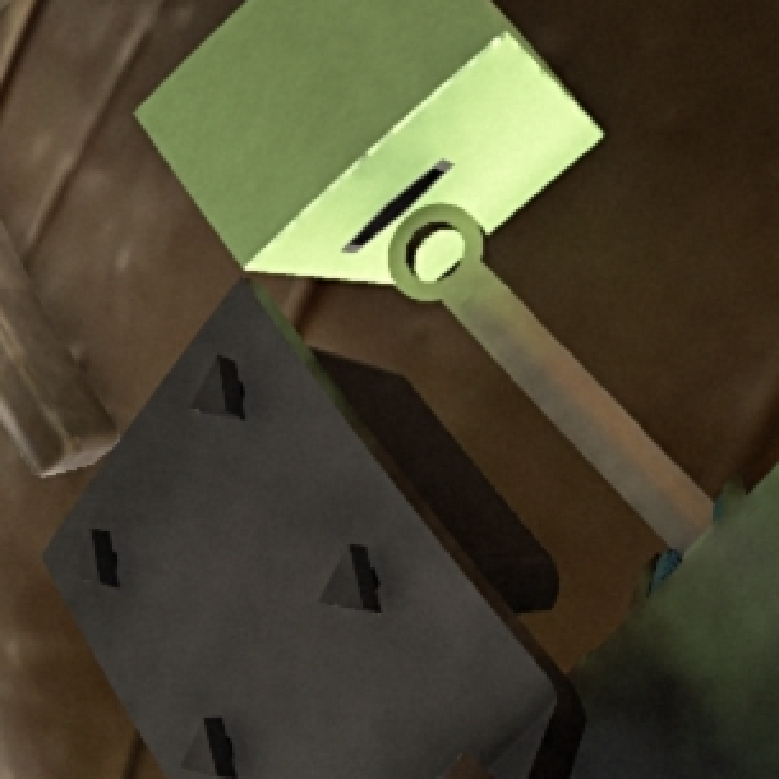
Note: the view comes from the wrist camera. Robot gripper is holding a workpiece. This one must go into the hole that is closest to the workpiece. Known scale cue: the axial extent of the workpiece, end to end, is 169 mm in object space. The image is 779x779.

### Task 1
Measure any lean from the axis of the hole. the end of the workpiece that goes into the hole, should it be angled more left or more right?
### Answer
right
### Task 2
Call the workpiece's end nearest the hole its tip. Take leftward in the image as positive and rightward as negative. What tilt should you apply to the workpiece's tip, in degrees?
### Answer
-4°
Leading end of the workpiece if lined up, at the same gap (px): (409,223)
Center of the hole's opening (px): (397,207)
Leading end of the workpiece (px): (409,222)
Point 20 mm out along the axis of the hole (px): (468,298)
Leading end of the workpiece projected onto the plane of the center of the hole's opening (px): (396,207)
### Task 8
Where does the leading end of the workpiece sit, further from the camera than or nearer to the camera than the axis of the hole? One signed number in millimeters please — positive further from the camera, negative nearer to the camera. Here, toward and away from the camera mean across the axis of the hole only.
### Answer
-0.4
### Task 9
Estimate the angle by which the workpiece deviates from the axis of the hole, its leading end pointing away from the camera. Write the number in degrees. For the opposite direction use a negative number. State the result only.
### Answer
+14
